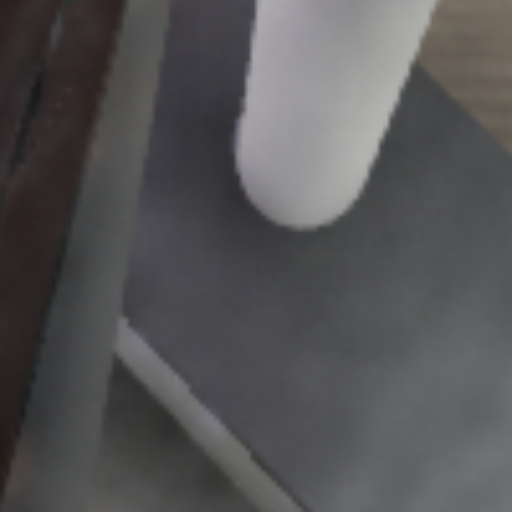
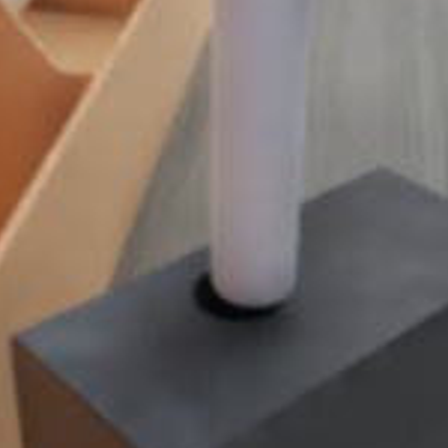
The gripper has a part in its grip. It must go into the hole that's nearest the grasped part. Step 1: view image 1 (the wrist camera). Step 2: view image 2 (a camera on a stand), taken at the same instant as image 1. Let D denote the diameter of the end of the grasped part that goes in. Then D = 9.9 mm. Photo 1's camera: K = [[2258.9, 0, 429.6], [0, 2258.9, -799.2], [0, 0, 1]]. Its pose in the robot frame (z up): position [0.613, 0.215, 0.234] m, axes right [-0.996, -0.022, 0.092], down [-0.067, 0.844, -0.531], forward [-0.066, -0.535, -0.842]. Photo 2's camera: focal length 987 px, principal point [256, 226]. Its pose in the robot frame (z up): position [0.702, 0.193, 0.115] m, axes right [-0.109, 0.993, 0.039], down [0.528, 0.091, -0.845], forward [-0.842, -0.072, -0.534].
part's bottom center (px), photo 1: [302, 160]
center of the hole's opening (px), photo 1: [306, 140]
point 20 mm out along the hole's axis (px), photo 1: [319, 89]
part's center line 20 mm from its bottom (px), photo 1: [316, 107]
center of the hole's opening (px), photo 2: [239, 292]
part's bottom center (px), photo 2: [252, 286]
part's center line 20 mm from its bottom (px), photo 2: [257, 136]
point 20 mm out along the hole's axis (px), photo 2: [244, 144]
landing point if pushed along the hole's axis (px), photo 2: [252, 295]
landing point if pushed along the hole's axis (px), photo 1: [301, 163]
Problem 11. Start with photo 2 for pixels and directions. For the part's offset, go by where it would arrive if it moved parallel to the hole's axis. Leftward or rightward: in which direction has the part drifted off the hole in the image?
Rightward
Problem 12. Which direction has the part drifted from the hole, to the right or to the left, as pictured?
It has drifted to the right.
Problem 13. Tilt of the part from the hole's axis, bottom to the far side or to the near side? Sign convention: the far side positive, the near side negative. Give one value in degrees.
0
